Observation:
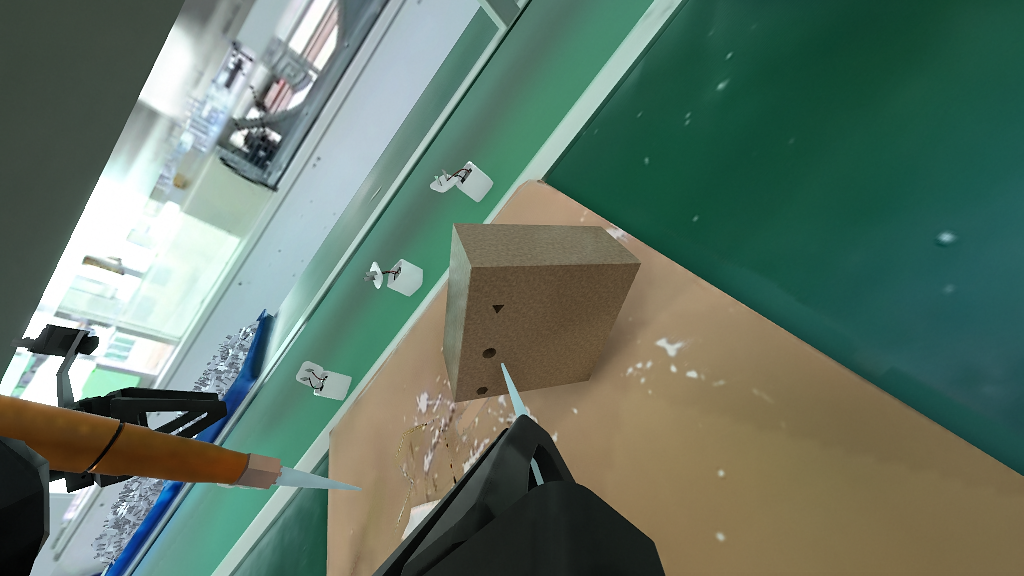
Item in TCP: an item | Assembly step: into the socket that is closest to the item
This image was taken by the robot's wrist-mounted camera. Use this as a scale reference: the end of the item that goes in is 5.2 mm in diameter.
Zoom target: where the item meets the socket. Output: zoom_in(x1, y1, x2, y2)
zoom_in(460, 310, 560, 410)
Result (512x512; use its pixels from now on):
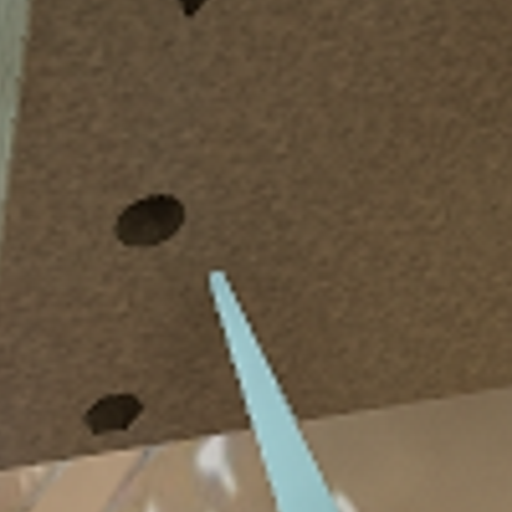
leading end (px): (216, 276)
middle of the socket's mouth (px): (150, 221)
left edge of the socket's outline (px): (115, 235)
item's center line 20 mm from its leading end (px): (286, 456)
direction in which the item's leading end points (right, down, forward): [-0.31, -0.58, 0.75]
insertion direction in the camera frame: [-0.31, -0.58, 0.75]
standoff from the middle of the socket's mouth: 3.0 mm
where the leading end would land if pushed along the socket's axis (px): (207, 252)
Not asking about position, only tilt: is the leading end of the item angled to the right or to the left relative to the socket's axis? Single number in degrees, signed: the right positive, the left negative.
0
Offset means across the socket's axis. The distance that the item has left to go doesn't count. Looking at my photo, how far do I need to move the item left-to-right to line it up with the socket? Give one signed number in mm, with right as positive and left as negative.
-3.9 mm
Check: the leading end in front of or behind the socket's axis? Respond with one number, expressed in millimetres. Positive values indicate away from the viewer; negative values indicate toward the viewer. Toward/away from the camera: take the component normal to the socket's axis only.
7.1
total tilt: 0°
